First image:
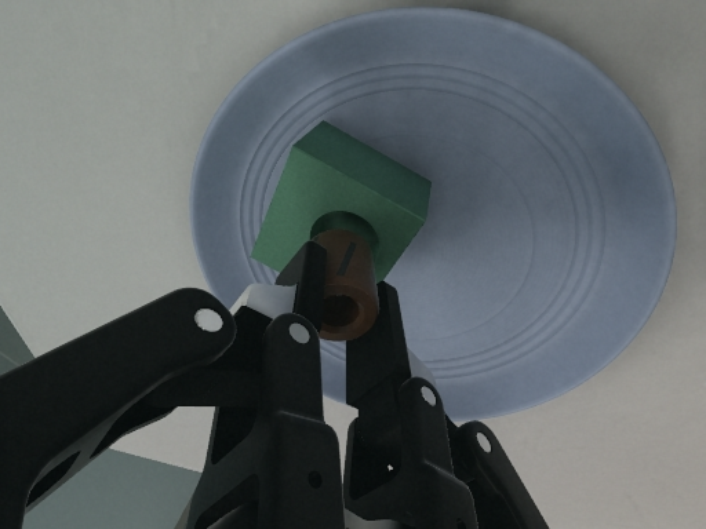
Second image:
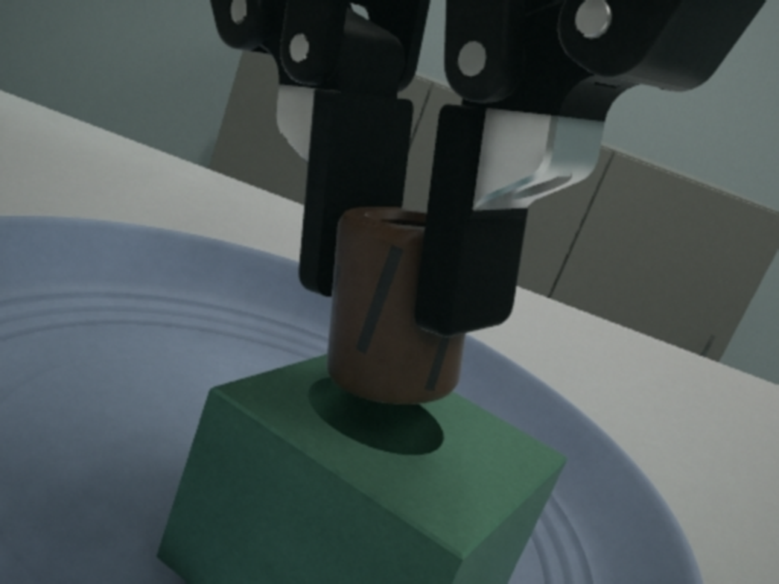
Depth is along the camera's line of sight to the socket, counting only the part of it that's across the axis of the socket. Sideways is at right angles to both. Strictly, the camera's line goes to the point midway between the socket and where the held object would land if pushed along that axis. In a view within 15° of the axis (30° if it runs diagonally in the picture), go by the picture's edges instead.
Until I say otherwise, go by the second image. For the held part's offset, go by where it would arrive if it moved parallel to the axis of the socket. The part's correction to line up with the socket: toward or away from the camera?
Toward
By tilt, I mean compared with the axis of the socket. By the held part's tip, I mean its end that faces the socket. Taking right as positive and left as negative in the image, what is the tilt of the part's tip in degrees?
14°
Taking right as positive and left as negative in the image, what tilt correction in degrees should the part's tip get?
-14°
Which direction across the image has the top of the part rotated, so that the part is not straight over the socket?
Left
